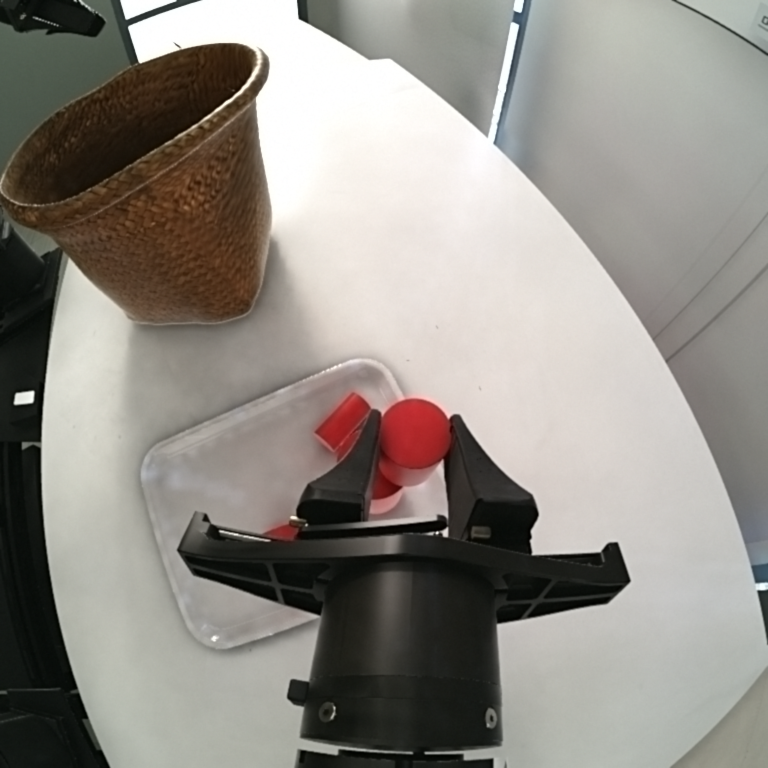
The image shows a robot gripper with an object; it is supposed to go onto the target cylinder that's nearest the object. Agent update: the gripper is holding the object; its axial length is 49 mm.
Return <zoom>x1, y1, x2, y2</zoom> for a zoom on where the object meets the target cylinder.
<zoom>350, 300, 620, 570</zoom>
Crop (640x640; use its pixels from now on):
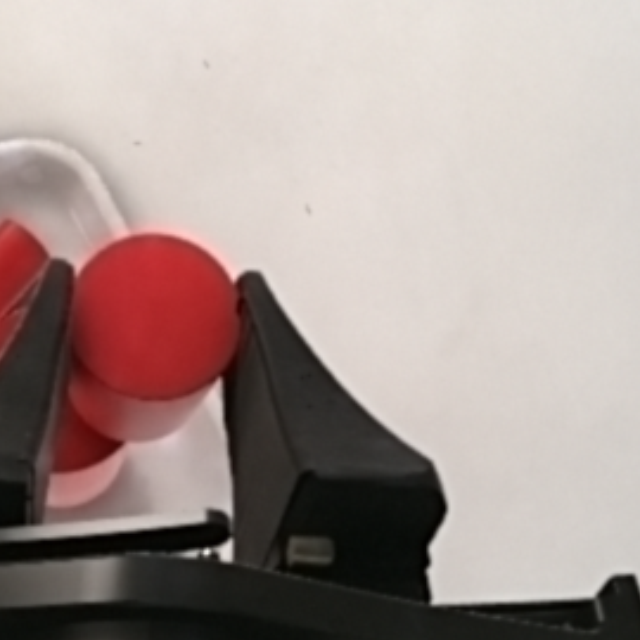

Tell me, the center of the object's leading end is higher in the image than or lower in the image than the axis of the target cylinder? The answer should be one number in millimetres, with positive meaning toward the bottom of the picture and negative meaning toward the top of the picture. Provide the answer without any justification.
-2

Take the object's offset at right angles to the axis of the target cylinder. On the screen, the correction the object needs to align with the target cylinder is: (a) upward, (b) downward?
(b) downward

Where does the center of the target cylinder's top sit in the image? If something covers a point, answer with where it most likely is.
[57, 385]

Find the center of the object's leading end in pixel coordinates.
[136, 373]

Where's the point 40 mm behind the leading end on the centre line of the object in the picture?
[151, 326]

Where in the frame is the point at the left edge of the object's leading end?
[65, 373]

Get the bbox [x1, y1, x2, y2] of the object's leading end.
[66, 307, 206, 442]

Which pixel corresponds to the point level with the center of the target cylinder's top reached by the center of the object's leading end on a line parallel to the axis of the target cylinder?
[135, 378]
